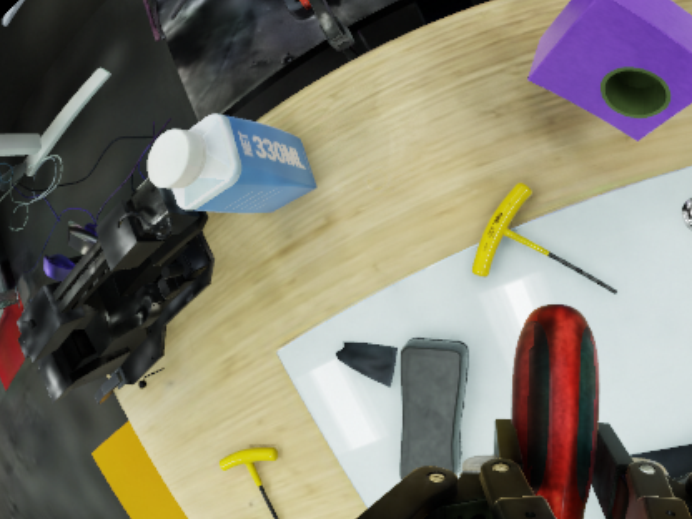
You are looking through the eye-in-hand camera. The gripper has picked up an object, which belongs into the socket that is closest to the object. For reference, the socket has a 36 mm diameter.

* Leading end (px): [556, 309]
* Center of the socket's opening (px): [635, 93]
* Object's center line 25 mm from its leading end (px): [556, 368]
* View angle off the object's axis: 66°
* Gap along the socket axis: 158.5 mm
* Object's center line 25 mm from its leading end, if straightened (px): [544, 367]
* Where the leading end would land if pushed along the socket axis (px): [597, 72]
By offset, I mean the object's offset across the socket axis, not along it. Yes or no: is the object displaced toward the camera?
Yes
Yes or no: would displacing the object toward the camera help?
No
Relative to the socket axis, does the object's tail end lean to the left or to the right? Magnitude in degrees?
10° right
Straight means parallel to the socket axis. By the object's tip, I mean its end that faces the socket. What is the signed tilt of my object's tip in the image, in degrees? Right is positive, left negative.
-10°
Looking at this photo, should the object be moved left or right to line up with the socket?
It should be moved right.
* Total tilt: 10°
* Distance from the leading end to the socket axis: 25.9 mm
